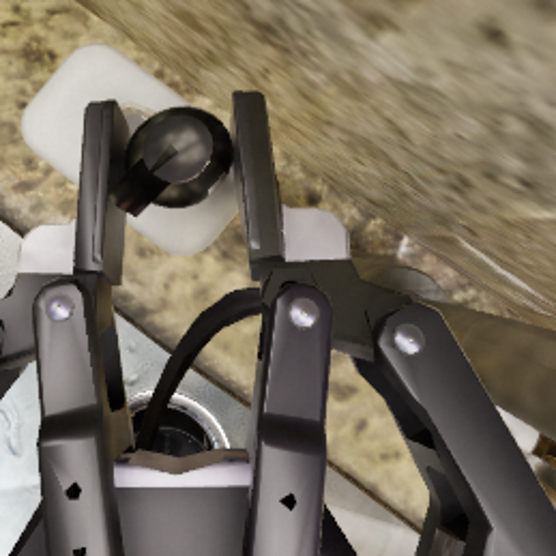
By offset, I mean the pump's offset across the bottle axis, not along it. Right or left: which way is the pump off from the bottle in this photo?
It's off to the right.
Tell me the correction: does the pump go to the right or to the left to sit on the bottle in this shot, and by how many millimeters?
To the left, 13.2 millimeters
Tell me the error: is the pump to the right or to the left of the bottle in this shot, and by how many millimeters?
To the right, 13.2 millimeters
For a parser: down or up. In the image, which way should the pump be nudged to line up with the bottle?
up
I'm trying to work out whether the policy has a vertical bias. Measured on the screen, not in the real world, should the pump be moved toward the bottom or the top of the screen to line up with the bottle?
Top
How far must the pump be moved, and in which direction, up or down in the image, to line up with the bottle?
6.5 mm up
